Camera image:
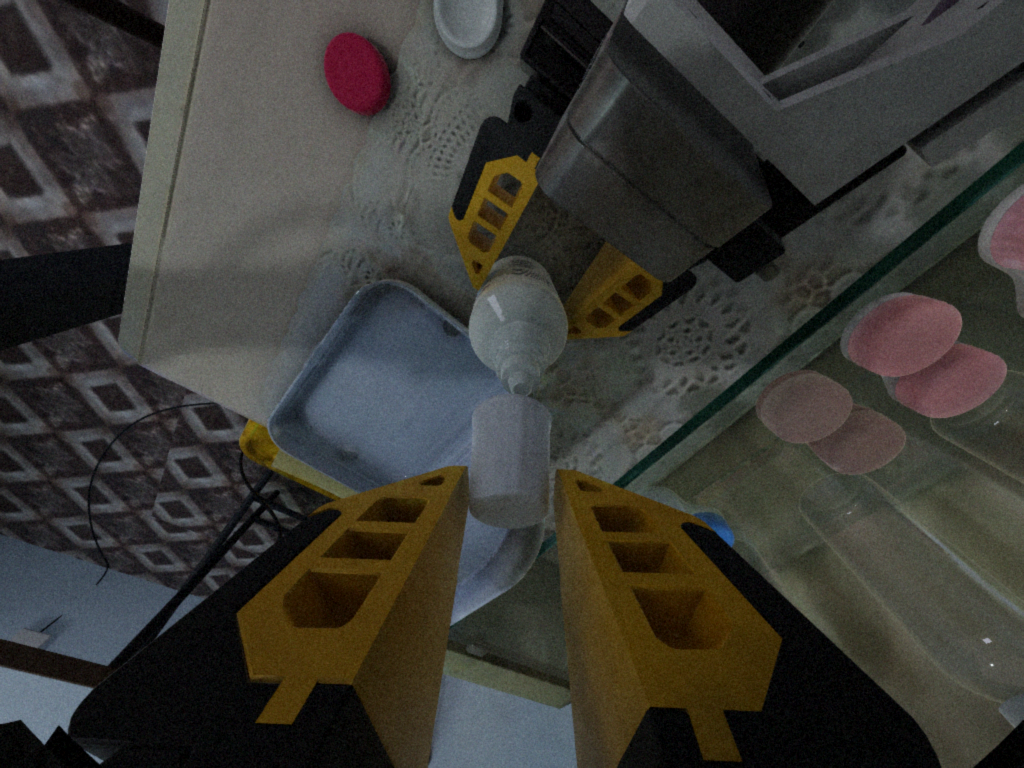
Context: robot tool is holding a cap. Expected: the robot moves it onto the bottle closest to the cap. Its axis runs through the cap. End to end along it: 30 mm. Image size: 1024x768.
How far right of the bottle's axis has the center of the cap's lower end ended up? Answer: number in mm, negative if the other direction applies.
-3.0

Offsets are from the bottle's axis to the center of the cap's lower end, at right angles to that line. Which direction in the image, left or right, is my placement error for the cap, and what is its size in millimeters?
Left, 3.0 mm

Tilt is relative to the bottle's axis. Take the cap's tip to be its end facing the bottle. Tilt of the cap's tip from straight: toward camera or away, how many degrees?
Toward, 14°

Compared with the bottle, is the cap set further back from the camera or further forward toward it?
Further back

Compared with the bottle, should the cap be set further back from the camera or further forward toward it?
Further forward

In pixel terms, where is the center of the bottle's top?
(521, 389)

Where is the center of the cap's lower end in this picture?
(511, 420)

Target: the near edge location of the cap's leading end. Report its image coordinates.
(511, 392)

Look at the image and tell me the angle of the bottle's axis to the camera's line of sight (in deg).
30°

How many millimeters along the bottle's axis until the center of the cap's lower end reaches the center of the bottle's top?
5.3 mm

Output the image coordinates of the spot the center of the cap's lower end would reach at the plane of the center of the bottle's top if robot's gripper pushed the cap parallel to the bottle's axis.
(511, 411)
